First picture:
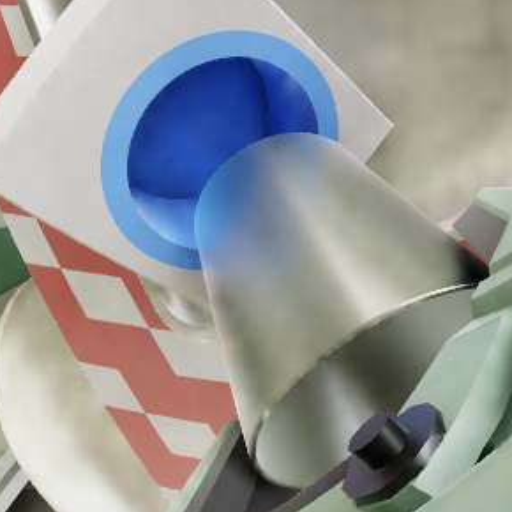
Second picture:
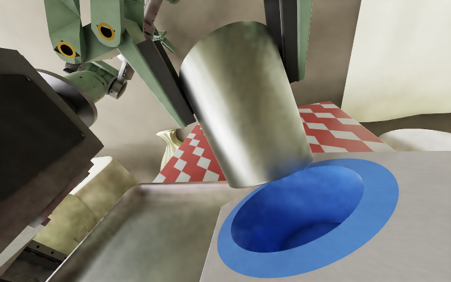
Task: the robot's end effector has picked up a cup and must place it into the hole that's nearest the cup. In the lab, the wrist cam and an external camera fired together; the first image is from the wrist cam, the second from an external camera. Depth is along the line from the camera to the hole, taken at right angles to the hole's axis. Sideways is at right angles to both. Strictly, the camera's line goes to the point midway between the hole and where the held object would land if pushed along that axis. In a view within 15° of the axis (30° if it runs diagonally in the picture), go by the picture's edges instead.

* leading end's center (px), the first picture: (281, 211)
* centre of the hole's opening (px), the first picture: (229, 159)
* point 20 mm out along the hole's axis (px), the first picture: (257, 186)
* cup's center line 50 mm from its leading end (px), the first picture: (353, 326)
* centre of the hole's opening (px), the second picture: (284, 197)
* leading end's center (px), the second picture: (267, 170)
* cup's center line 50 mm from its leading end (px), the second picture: (239, 101)
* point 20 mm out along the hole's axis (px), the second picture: (262, 163)
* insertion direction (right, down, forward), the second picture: [0.51, 0.85, -0.12]
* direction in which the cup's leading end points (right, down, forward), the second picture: [0.36, 0.93, -0.10]
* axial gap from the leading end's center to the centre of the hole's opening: 11 mm
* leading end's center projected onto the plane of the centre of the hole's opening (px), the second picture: (277, 186)
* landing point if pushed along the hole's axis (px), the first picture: (264, 195)

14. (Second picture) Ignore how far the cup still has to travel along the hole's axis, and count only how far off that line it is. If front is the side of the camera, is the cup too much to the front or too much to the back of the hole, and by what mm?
Too much to the back, 19 mm.

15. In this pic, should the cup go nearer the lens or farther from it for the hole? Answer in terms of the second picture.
Nearer

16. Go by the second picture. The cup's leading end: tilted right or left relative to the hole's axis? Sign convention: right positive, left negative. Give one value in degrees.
-10

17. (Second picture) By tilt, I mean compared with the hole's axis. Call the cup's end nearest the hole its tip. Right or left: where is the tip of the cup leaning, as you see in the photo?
left

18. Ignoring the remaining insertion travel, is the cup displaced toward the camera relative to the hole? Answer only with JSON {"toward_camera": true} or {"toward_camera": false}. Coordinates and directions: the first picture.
{"toward_camera": false}

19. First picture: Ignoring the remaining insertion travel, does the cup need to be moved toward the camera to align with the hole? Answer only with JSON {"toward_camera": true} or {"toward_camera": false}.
{"toward_camera": true}
